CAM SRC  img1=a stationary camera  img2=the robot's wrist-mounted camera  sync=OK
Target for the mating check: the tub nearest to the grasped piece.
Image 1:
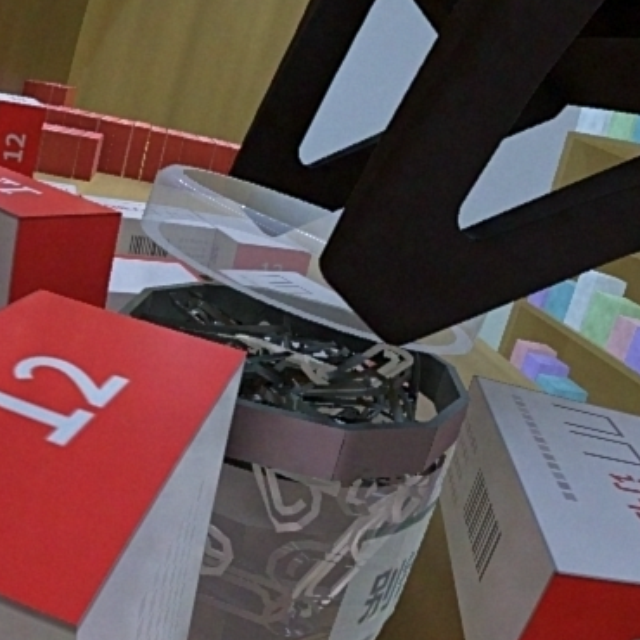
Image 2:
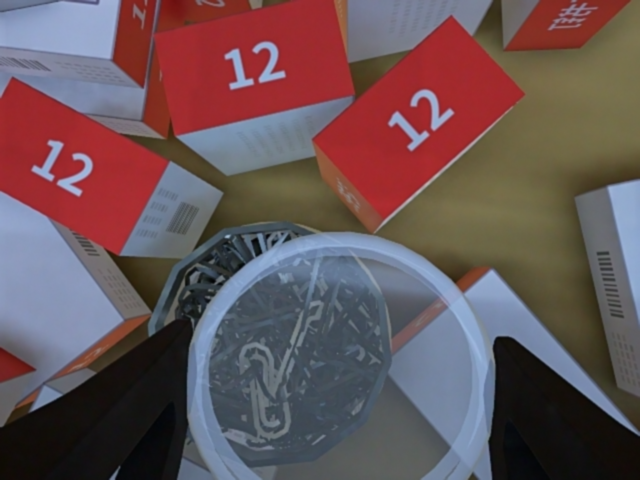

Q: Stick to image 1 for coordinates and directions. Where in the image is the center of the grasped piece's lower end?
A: (309, 276)
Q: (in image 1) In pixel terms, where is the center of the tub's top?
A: (298, 341)
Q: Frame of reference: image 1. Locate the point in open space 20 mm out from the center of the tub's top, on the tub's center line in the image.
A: (336, 200)
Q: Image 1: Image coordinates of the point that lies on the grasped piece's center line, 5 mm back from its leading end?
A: (321, 247)
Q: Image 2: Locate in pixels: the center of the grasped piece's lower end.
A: (339, 378)
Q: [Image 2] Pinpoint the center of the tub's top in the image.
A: (268, 343)
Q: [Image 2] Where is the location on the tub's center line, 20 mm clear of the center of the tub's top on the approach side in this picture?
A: (253, 358)
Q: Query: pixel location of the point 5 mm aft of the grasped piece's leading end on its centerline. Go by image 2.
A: (339, 386)
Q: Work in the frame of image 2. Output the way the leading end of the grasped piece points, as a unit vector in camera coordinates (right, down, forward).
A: [0.04, -0.08, 1.00]
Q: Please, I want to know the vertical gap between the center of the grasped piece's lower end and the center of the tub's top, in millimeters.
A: 5.7
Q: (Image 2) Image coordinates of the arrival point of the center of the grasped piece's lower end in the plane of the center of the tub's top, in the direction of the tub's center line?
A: (339, 372)
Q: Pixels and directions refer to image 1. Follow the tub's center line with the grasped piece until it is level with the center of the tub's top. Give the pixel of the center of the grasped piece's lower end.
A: (300, 310)
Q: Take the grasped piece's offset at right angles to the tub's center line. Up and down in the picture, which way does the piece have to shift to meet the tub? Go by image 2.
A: Up
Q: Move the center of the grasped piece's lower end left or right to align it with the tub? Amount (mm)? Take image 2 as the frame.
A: 14.2 mm left
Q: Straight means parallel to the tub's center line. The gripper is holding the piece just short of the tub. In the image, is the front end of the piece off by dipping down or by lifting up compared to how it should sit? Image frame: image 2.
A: up
